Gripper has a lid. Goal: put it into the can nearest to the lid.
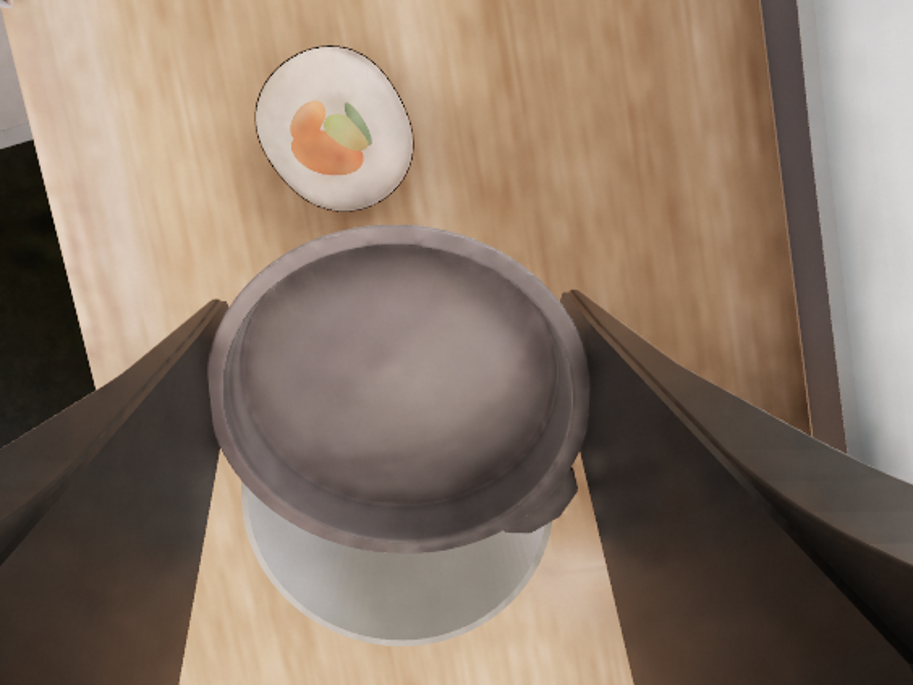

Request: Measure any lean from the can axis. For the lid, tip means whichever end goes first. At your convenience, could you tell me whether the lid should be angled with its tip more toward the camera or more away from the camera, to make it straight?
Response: Away
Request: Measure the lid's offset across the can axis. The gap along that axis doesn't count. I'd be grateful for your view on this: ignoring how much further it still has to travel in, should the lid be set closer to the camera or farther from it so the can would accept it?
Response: farther
